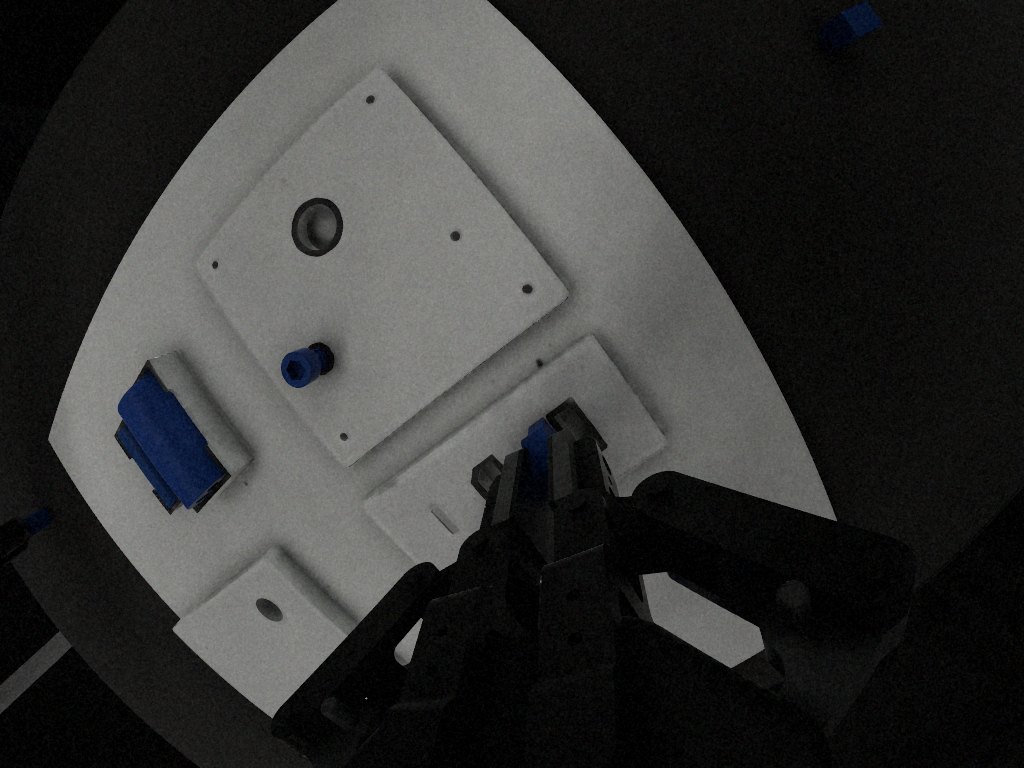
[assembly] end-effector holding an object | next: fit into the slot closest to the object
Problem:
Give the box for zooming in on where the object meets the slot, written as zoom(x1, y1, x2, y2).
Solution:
zoom(450, 360, 610, 520)
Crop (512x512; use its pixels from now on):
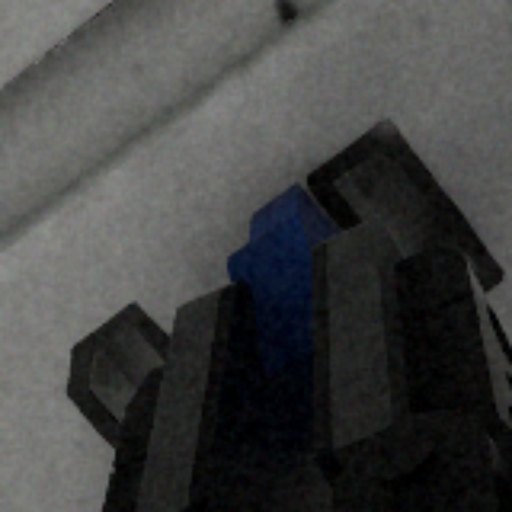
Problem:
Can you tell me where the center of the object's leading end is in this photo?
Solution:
[325, 257]
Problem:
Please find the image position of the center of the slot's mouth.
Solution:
[407, 229]
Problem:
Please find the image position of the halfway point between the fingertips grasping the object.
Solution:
[325, 370]
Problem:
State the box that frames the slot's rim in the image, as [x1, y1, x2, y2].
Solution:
[329, 144, 483, 310]
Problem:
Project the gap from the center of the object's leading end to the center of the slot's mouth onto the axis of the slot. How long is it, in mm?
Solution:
3.0 mm
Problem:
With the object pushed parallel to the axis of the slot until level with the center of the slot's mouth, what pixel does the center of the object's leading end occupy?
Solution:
[325, 247]
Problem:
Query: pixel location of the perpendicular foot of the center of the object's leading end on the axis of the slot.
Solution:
[409, 239]
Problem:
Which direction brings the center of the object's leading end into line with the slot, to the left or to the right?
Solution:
right
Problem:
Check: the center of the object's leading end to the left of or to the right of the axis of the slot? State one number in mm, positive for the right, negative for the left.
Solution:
-9.5
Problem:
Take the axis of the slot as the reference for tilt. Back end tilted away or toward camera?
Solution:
away
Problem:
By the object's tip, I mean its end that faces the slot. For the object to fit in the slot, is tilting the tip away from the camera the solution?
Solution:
Yes
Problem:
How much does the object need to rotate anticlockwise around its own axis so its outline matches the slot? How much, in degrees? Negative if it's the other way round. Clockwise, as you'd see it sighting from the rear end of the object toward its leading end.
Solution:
-1.3
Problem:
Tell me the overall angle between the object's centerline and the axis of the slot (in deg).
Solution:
6.6 degrees
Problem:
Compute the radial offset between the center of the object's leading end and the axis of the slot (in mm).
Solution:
9.5 mm
